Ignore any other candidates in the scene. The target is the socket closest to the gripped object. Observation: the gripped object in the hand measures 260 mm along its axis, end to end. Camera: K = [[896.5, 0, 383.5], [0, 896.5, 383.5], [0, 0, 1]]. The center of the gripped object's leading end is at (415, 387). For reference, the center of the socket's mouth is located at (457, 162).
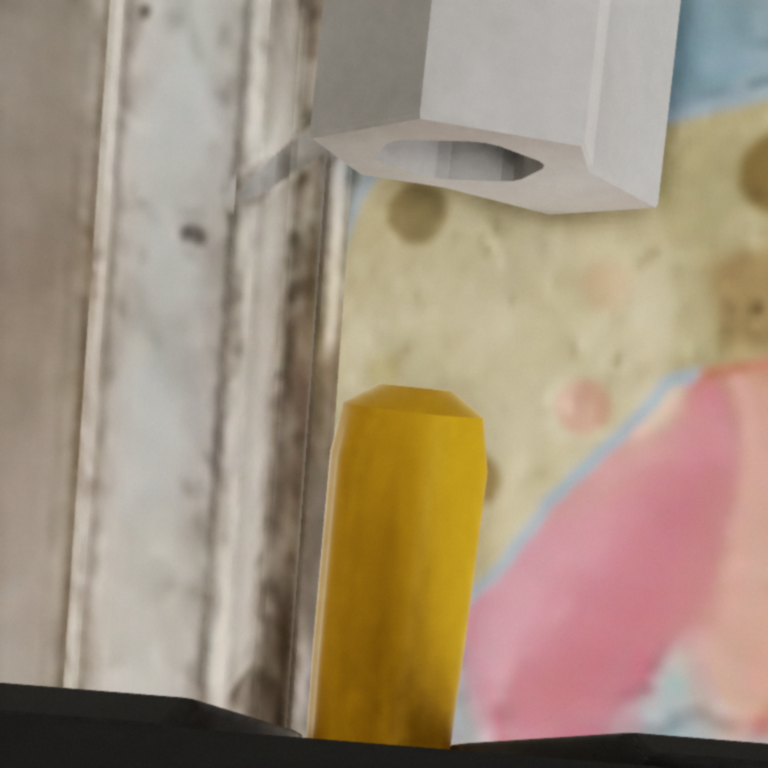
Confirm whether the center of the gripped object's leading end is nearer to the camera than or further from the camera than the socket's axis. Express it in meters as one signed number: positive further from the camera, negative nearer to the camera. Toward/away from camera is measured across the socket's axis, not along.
-0.0037
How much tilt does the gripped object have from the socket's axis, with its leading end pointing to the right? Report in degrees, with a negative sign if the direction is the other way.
0.2
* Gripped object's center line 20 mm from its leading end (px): (399, 534)
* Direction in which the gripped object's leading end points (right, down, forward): [0.11, -0.99, -0.02]
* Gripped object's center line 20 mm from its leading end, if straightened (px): (400, 534)
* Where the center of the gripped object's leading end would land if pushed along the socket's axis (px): (440, 154)
